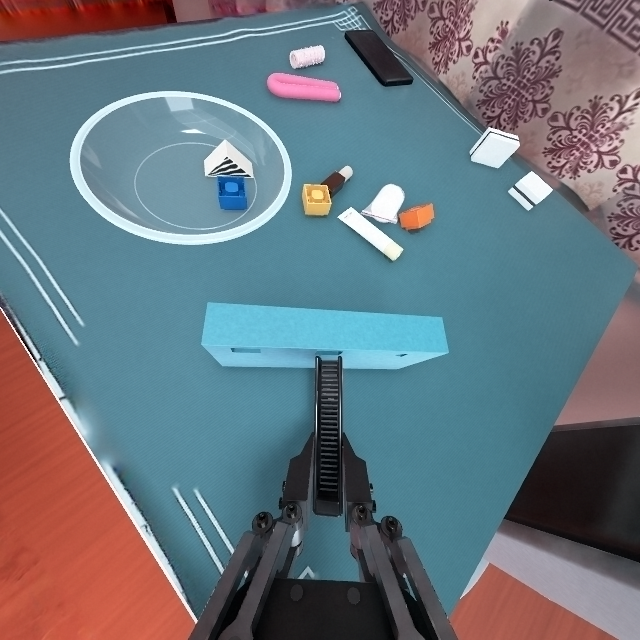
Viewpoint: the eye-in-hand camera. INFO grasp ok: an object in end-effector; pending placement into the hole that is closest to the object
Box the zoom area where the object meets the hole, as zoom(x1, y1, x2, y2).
zoom(260, 310, 410, 460)
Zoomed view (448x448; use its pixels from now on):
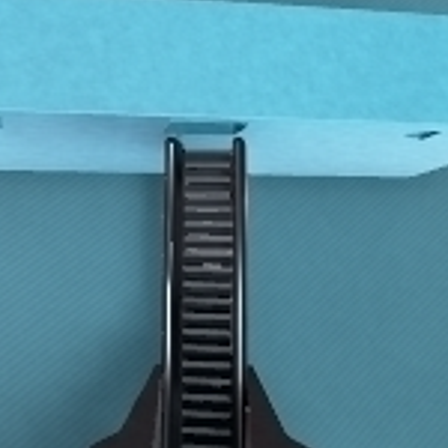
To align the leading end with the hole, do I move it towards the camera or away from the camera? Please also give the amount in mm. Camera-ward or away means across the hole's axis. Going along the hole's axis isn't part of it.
Unclear from this view: somewhere between 9.0 mm towards and 7.0 mm away. A closer look or another angle would help.
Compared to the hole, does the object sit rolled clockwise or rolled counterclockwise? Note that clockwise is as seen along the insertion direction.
Counterclockwise
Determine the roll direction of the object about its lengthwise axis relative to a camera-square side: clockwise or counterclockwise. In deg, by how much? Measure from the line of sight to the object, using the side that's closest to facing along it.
Counterclockwise, 6.4°
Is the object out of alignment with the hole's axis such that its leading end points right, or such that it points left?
Right
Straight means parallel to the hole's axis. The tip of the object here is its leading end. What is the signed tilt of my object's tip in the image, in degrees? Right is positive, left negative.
1.9°
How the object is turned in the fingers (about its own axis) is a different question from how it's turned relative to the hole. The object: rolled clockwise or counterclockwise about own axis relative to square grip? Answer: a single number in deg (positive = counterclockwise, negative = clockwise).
6.1
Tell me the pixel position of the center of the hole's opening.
(204, 128)
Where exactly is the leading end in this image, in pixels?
(207, 138)
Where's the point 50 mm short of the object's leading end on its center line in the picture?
(205, 342)
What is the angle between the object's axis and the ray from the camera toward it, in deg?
84.1°
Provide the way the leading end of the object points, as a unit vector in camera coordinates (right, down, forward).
[0.01, -0.97, 0.25]
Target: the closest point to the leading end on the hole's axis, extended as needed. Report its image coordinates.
(204, 141)
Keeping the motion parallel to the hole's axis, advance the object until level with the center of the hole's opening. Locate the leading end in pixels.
(206, 125)
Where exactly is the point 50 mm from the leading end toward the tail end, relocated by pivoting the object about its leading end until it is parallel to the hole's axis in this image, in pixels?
(212, 344)
